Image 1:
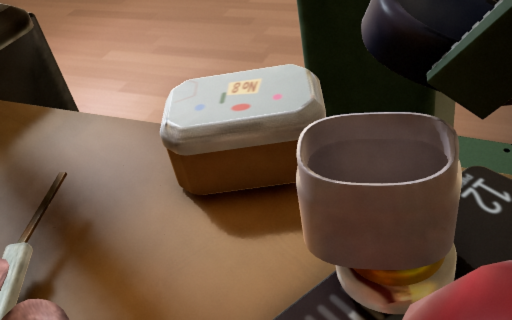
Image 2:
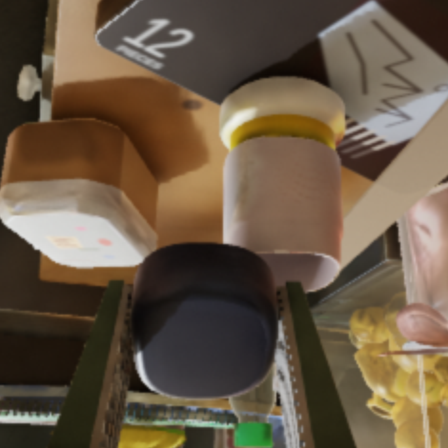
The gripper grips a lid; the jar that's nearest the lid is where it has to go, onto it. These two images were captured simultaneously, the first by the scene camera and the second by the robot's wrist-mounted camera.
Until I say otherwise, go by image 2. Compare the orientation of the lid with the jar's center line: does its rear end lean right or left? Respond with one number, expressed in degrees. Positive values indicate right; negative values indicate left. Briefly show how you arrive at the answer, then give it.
Leading end at (205, 305)
10 mm back along its center line: (205, 331)
If it were straight, that would be at (204, 337)
The difference has a component of 1.8 px right
At about 3.19 px/mm, that's 1.8 / 3.19 = 0.6 mm
Its rear end leans asin(0.6 / 10) = 3° that way, so its leading end points left
Answer: +3
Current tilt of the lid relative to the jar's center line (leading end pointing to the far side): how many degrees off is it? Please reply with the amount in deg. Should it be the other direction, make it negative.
+24
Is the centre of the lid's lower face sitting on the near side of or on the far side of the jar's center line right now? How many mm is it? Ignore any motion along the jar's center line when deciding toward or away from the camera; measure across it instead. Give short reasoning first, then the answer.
Image 2: leading end at (205, 305), jar at (282, 275)
Image 1: leading end at (442, 57), jar at (375, 146)
Let g be the gap along the axis, d the offset away from image 2's camera, and s the offset to the right in image 2
s ≈ -26.1 mm
In image 2 it looks 9.7 mm out along the axis: 0.96 g + 0.28 d + 0.02 s = 9.7
In image 1 it looks 24.3 mm across the axis (right is positive): -1.0 d + 0.02 s = 24.3
Solving: g = 17.9 mm, d = -24.8 mm
Answer: 24.8 mm to the near side
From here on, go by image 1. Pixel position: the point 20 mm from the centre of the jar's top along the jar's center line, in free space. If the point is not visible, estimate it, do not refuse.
(373, 98)
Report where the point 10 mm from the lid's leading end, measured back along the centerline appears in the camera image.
(455, 34)
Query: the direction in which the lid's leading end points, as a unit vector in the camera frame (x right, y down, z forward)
[-0.24, 0.68, 0.69]
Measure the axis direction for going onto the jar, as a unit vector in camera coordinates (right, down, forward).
[0.16, 0.76, 0.62]
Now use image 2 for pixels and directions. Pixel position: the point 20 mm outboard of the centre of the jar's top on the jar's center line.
(283, 330)
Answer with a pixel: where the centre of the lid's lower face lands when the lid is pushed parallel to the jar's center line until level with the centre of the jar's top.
(206, 253)
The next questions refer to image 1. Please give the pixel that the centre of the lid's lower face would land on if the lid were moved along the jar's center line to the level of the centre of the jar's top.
(439, 99)
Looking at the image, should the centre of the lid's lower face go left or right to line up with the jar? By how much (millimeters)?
22.3 mm left
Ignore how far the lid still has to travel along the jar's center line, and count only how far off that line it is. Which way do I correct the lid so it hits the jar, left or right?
left
